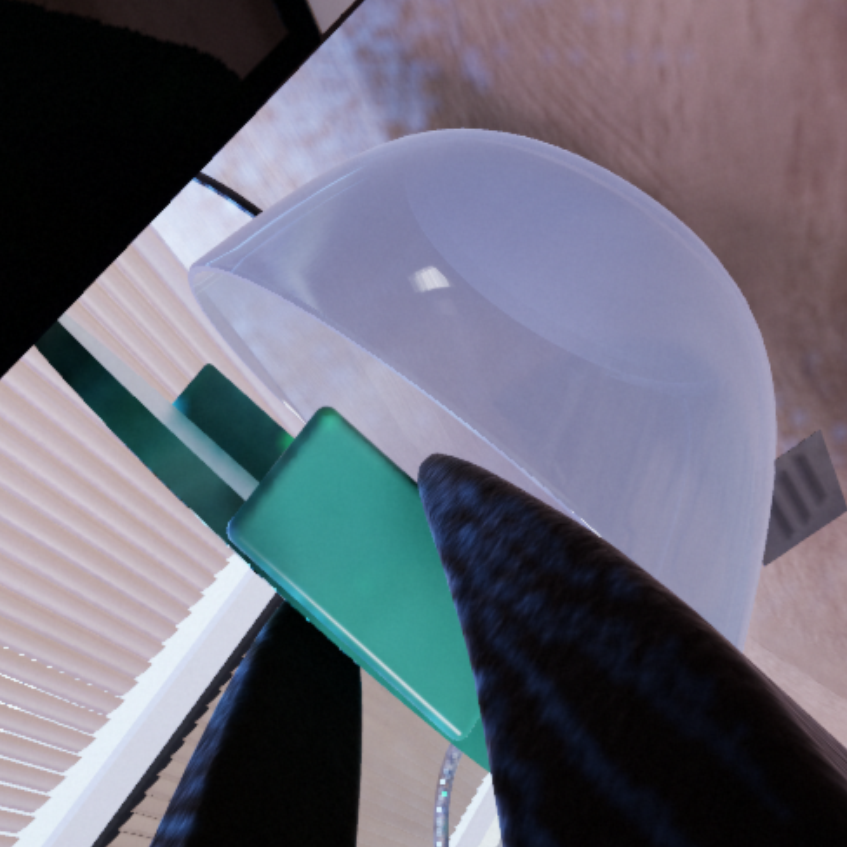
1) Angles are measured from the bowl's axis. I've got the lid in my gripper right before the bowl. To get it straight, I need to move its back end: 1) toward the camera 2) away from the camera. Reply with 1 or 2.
1
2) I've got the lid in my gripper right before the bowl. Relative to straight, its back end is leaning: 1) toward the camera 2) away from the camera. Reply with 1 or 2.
2
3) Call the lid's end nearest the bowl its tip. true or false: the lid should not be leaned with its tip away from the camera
false
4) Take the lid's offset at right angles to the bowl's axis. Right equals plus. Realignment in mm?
21.6 mm
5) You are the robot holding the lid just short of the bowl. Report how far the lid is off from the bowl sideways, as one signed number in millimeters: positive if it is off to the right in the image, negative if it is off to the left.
-21.6 mm
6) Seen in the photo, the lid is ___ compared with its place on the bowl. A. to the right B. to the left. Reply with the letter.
B
